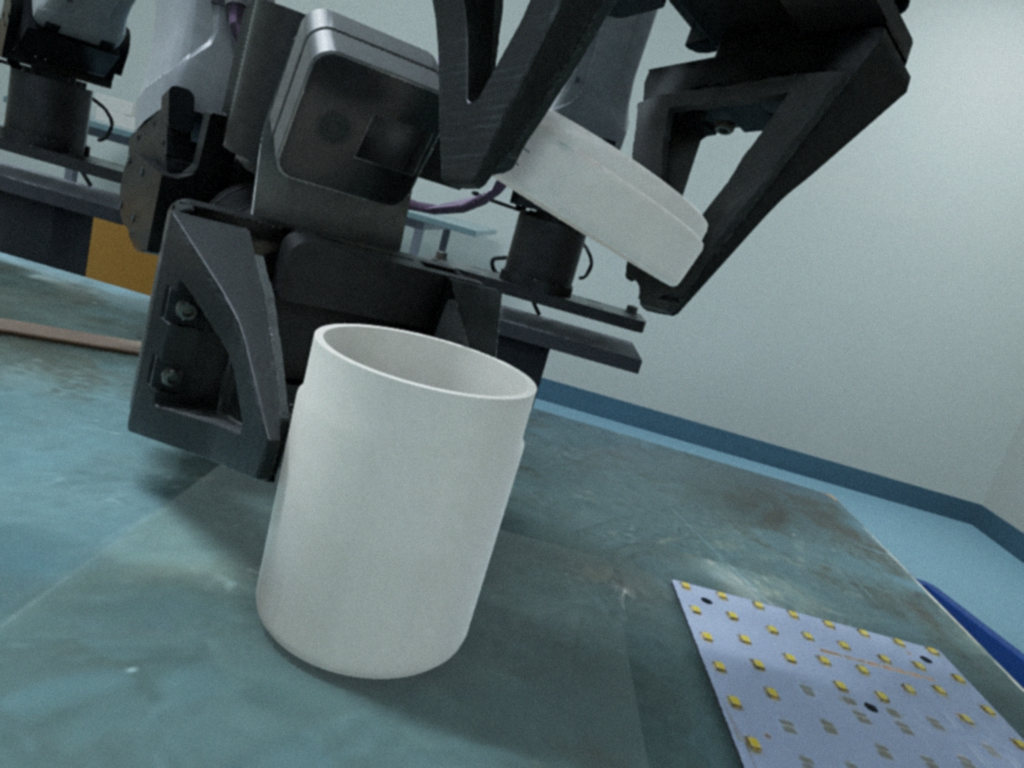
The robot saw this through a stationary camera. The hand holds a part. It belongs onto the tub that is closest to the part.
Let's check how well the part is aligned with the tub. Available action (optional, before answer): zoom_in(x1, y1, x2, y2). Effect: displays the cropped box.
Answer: zoom_in(260, 0, 830, 570)
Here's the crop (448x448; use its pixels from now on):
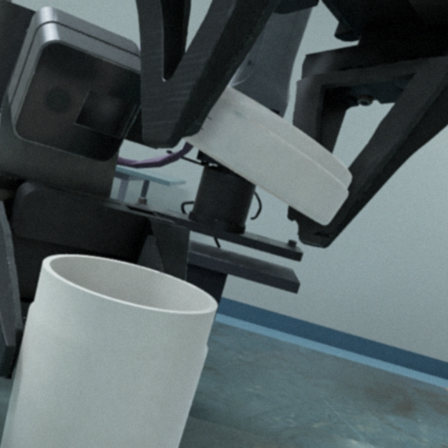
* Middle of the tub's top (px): (132, 281)
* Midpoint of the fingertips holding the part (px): (248, 196)
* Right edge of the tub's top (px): (218, 304)
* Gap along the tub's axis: 0.0394 m
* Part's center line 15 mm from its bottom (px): (263, 125)
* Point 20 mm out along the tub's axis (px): (149, 216)
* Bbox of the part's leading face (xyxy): [143, 113, 326, 226]
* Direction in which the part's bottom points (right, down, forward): [-0.52, 0.83, 0.21]

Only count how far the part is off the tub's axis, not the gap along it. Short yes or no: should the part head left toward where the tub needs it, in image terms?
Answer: Yes

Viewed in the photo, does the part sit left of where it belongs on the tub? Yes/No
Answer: No
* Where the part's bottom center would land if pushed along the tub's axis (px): (200, 296)
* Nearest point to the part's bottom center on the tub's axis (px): (165, 150)

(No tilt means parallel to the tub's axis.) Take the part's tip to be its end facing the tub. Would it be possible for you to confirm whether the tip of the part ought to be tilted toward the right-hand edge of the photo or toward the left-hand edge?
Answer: It ought to be tilted toward the right-hand edge.

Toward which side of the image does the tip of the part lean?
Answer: Left
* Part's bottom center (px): (235, 170)
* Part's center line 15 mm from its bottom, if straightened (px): (250, 119)

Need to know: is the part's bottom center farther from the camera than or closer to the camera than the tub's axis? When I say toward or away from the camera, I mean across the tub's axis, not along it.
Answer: Farther

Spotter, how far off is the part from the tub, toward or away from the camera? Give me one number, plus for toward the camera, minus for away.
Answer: -5.2 mm
